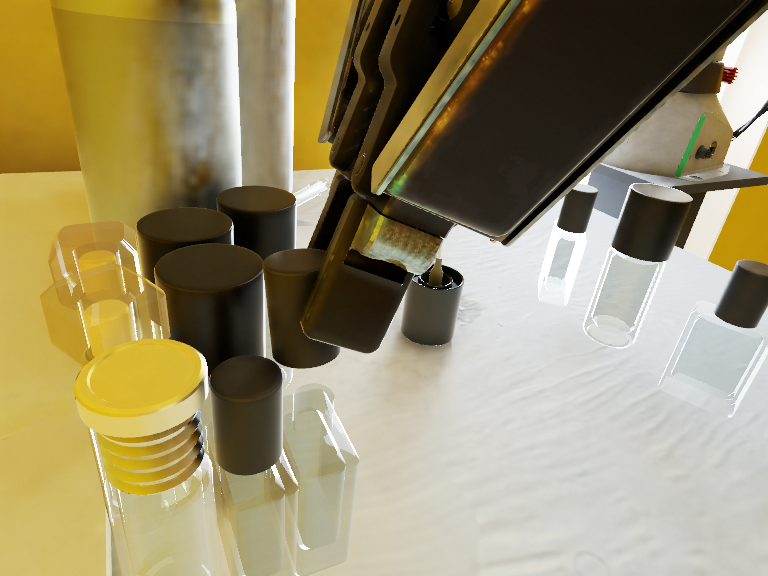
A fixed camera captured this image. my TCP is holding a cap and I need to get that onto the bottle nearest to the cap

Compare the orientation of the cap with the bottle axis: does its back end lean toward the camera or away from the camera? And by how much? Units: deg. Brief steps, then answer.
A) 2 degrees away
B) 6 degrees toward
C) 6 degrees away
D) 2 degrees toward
Bottom at [306, 350]
20 mm back along its center line: [301, 285]
If it were straight, that would be at [308, 288]
The difference has a component of 3.6 px away from the camera
At about 1.84 px/mm, that's 3.6 / 1.84 = 2.0 mm
Its back end leans asin(2.0 / 20) = 6° that way, so its bottom points toward the camera
Final answer: C
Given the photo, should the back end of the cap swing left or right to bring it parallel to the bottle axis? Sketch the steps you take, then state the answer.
Bottom at [306, 350]
20 mm back along its center line: [301, 285]
If it were straight, that would be at [308, 288]
The difference has a component of 7.3 px left
At about 3.79 px/mm, that's 7.3 / 3.79 = 1.9 mm
Its back end leans asin(1.9 / 20) = 5° that way, so its bottom points right
Final answer: right
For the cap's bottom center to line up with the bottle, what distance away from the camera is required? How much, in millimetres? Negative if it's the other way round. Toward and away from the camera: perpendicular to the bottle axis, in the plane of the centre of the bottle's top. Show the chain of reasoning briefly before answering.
Bottom at [306, 350], bottle at [313, 396]
Gap along the axis ≈ 18.5 mm
Pushed straight on, it lands at [305, 400]
Its miss has a component of 3.5 px toward the camera
Scale that way ≈ 2.23 px/mm
Offset = 3.5 / 2.23 = 1.6 mm
Final answer: 1.6
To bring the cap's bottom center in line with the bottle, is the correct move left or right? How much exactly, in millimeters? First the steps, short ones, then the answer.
Bottom at [306, 350], bottle at [313, 396]
Gap along the axis ≈ 18.5 mm
Pushed straight on, it lands at [305, 400]
Its miss has a component of 8.6 px left
Scale that way ≈ 3.33 px/mm
Offset = 8.6 / 3.33 = 2.6 mm
Final answer: right, 2.6 mm
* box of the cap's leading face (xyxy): [272, 333, 340, 368]
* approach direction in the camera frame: [-0.10, 0.87, 0.48]
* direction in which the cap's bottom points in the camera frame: [0.01, 0.91, 0.41]
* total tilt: 8 degrees
